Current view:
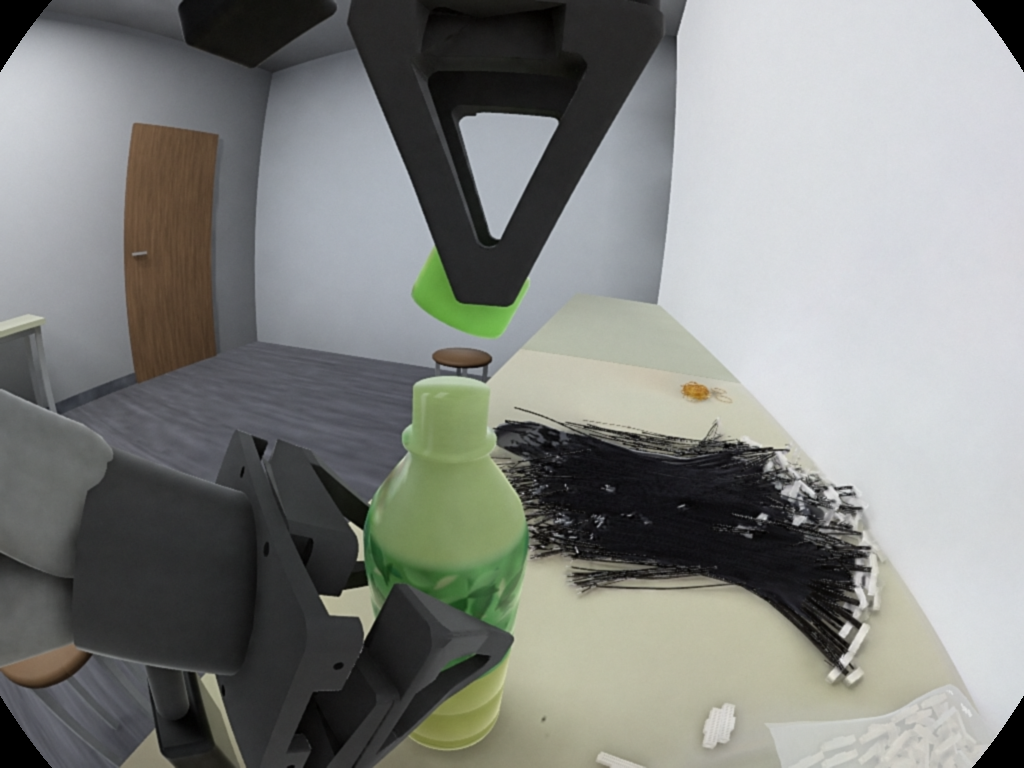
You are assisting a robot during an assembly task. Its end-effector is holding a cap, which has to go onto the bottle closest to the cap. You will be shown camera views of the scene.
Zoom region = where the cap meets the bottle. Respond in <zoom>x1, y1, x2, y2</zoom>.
<zoom>360, 230, 540, 410</zoom>
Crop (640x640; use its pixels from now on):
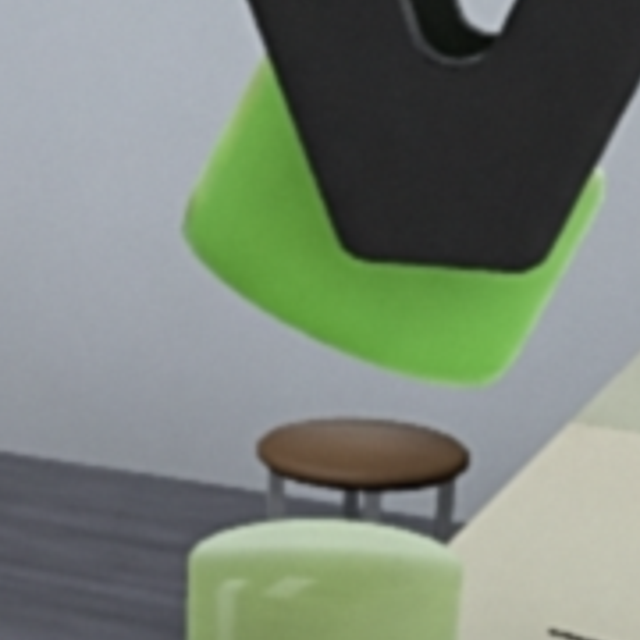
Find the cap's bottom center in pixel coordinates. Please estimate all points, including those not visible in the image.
x=345, y=293
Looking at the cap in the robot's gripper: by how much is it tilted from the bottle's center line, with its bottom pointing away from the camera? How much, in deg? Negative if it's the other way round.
8
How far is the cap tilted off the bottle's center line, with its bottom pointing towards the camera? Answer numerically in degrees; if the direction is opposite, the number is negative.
-8
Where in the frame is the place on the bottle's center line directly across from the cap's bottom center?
x=339, y=292
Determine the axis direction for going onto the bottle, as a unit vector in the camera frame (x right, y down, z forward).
[-0.09, 0.94, 0.32]
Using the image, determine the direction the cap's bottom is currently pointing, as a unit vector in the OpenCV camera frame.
[-0.47, 0.81, 0.36]
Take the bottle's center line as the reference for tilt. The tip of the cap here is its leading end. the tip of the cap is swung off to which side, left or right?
left
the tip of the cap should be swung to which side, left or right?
right
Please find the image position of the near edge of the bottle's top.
x=324, y=611
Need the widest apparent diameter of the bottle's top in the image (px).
274 px
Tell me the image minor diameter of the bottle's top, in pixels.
93 px
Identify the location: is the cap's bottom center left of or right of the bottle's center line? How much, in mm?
0 mm
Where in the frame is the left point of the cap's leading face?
x=180, y=220
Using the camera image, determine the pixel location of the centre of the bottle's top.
x=326, y=560
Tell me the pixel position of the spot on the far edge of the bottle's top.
x=328, y=517
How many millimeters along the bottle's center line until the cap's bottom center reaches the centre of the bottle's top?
24 mm
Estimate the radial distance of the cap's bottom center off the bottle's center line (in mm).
0 mm
